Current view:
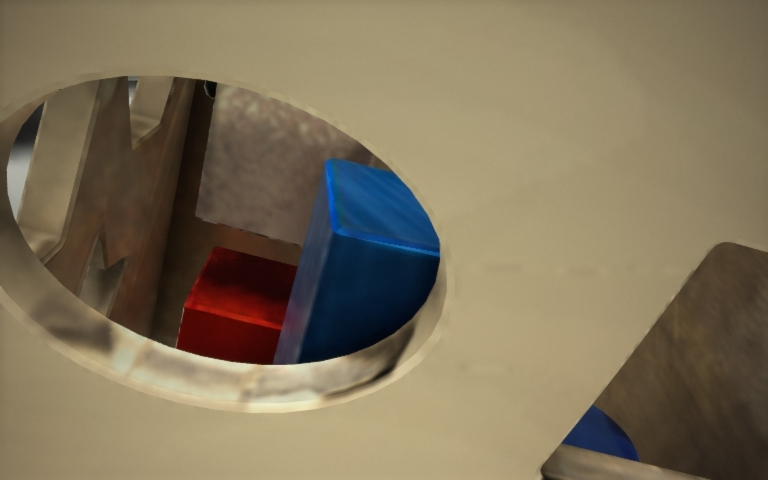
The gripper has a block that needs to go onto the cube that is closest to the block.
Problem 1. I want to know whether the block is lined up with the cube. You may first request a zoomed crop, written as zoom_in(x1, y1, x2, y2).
zoom_in(10, 0, 420, 410)
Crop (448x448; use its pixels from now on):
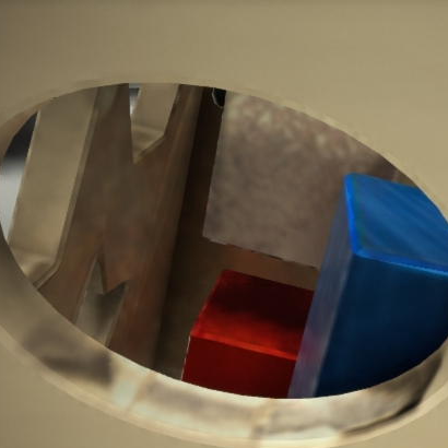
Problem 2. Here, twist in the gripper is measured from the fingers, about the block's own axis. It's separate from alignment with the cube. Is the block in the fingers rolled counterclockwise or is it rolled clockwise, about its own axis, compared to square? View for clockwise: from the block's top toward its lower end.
clockwise
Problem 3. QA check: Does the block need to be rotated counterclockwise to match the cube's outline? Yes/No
Yes
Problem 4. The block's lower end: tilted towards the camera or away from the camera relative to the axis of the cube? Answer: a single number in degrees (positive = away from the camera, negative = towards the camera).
-3.3
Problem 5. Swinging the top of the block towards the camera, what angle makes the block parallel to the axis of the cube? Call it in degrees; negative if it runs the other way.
3.3
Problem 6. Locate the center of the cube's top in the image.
(280, 314)
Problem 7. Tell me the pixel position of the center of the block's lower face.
(301, 237)
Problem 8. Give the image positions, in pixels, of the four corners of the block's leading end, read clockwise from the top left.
(199, 239), (247, 198), (384, 236), (366, 284)
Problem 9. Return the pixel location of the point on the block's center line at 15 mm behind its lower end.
(318, 161)
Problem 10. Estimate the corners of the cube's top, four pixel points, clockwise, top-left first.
(222, 266), (355, 299), (348, 369), (188, 331)
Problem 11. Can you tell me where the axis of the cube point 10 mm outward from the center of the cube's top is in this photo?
(292, 268)
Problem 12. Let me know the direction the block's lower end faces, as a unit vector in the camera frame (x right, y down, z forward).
[-0.25, 0.91, 0.32]
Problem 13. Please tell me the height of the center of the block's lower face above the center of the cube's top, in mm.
16.7
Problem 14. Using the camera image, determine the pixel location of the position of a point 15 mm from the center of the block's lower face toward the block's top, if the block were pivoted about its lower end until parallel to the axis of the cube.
(320, 163)
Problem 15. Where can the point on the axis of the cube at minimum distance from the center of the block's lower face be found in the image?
(299, 237)
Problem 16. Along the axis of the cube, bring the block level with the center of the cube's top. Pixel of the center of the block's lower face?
(282, 314)
